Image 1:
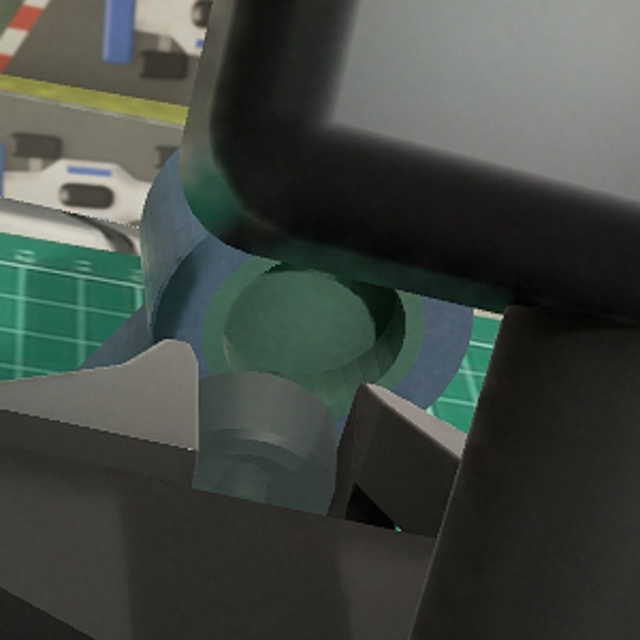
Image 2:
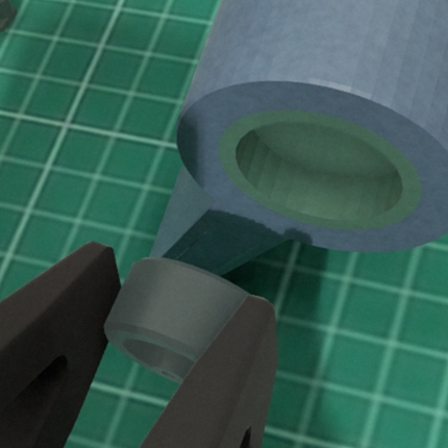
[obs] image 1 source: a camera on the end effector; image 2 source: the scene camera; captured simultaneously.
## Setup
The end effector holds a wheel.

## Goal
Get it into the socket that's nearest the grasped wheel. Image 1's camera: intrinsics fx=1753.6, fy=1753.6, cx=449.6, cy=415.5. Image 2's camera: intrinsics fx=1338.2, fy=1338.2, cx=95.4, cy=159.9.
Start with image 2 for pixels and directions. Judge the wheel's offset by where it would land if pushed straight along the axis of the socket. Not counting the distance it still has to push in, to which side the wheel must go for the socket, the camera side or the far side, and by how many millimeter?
To the camera side, 4.1 mm.
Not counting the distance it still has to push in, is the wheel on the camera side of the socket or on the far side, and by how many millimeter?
On the far side, 4.1 mm.
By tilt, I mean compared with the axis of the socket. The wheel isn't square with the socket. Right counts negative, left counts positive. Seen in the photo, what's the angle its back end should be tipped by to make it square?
-6°
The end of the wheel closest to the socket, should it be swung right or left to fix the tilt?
It should be swung left.
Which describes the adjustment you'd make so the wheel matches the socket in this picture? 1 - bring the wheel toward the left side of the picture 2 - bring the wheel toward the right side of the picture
2
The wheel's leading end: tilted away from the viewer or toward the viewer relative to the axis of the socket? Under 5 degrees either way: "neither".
Toward
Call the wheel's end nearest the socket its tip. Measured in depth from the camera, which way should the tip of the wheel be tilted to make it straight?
Away from the camera
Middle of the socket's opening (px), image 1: [315, 333]
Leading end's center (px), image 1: [249, 433]
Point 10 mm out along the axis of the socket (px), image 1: [326, 379]
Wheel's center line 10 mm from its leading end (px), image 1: [243, 493]
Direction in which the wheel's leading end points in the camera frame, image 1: [-0.02, -0.69, 0.73]
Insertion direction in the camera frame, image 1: [-0.19, -0.61, 0.77]
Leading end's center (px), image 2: [204, 292]
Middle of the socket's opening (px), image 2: [317, 173]
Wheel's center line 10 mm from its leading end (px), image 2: [175, 357]
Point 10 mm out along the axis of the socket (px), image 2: [300, 232]
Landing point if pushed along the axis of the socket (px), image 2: [245, 166]
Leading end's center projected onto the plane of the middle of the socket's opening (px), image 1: [231, 331]
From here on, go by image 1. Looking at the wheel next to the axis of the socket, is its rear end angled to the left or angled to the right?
Left
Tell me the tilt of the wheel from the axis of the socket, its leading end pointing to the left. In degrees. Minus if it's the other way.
-11
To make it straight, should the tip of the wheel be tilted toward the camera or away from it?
The tip should be tilted 4° away from the camera.
